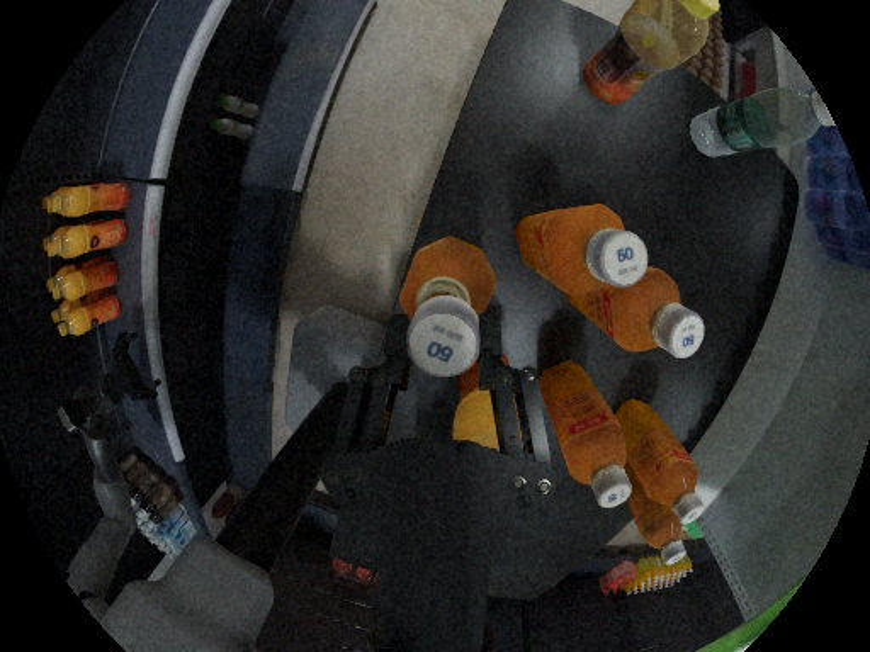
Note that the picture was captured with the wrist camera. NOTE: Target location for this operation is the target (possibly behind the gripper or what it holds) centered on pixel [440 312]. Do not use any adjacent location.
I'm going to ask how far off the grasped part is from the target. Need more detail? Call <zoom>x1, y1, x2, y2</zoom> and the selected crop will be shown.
<zoom>350, 220, 520, 390</zoom>
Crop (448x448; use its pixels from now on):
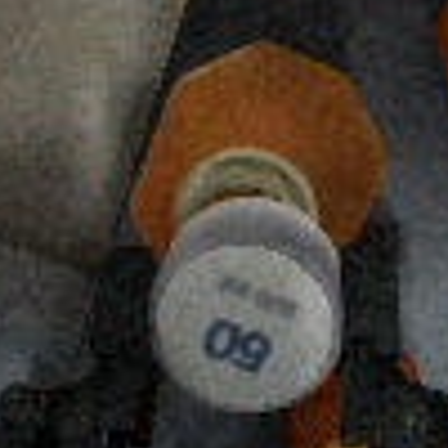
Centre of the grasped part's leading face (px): (252,283)
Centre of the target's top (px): (237,242)
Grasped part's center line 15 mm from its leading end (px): (246,315)
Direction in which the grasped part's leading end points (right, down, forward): [0.09, -0.34, 0.93]
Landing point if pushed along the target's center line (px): (260,248)
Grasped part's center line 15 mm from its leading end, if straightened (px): (245,313)
